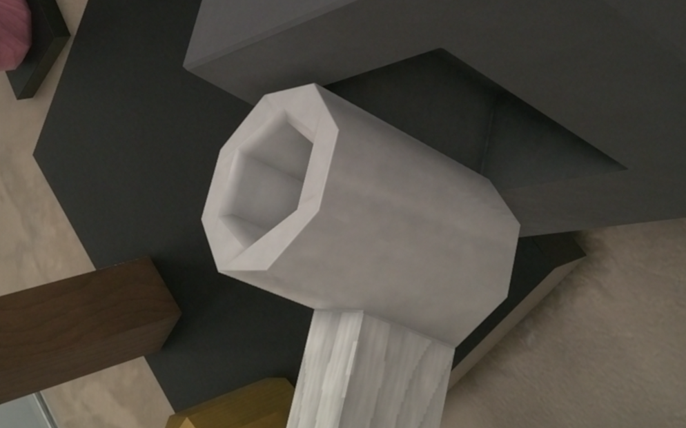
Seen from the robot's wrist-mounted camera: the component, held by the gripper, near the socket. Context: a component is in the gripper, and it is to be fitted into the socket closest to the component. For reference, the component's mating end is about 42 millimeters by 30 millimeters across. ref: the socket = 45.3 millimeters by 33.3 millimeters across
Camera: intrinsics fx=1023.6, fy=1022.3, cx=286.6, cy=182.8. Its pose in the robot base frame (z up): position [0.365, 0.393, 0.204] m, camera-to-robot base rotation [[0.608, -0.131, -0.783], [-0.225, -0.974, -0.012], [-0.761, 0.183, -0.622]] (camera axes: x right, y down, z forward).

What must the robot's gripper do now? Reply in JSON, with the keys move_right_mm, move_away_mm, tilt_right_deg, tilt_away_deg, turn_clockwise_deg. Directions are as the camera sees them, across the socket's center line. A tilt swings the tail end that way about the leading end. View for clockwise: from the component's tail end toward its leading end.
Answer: {"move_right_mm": 12.8, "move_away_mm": -2.0, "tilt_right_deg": 1, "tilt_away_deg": -3, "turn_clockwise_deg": -2}
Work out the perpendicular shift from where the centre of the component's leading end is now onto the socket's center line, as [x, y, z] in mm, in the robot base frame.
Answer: [10.0, -4.5, -7.0]
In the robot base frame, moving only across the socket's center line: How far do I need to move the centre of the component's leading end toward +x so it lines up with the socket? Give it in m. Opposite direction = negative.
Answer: 0.0100
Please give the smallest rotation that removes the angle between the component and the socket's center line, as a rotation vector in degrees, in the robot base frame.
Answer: [-2, 2, 3]
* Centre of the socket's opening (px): (462, 131)
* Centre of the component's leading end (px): (381, 138)
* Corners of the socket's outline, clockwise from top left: (297, 94), (441, 47), (629, 169), (477, 194)
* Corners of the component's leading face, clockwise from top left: (258, 95), (319, 80), (496, 179), (432, 185)
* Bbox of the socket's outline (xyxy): [297, 47, 629, 194]
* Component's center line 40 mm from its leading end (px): (328, 372)
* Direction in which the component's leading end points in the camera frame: [0.24, -0.93, 0.27]
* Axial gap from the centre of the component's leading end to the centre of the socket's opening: 0.0032 m
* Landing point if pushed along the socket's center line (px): (385, 121)
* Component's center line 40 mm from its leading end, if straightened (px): (331, 370)
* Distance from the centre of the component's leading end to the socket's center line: 0.0130 m
